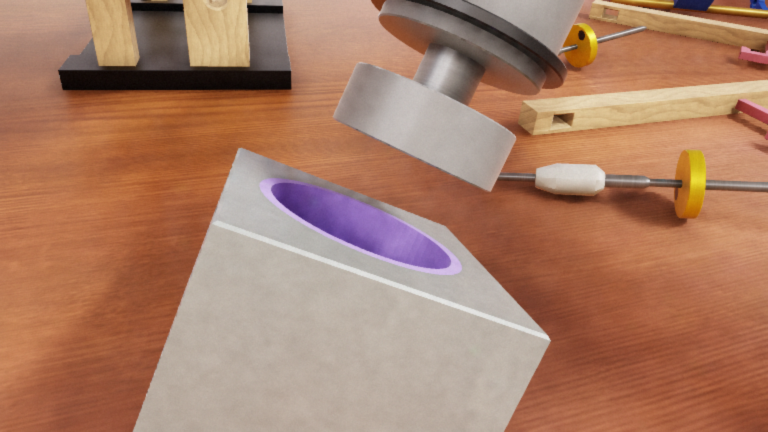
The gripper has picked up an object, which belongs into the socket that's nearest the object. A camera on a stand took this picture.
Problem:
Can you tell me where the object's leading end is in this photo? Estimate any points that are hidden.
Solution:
[410, 155]
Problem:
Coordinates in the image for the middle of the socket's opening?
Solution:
[362, 223]
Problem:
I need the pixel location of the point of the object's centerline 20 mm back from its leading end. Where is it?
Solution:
[451, 68]
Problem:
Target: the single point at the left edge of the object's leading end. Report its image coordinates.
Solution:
[332, 118]
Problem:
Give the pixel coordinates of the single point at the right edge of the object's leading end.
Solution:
[488, 192]
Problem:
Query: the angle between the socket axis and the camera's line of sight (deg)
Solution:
78
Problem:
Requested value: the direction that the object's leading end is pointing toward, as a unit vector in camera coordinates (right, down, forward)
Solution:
[-0.43, 0.90, 0.12]
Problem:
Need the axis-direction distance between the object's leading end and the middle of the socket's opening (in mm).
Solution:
18.1
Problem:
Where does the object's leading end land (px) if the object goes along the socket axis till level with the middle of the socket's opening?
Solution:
[377, 231]
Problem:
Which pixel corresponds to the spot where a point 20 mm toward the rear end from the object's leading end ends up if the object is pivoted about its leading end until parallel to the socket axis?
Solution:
[449, 67]
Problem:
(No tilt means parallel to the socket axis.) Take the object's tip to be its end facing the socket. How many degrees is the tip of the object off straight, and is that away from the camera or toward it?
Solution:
4°, toward the camera
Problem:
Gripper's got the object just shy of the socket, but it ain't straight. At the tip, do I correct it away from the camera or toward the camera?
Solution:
Away
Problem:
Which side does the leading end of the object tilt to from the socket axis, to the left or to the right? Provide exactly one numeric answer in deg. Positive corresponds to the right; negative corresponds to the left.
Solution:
-2
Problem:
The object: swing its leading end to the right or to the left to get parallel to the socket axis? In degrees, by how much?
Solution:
2 degrees right
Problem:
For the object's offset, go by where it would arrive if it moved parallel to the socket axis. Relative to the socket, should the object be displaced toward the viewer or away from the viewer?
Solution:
Away from the viewer
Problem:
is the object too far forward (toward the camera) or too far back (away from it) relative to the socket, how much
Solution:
too far forward, 1.7 mm
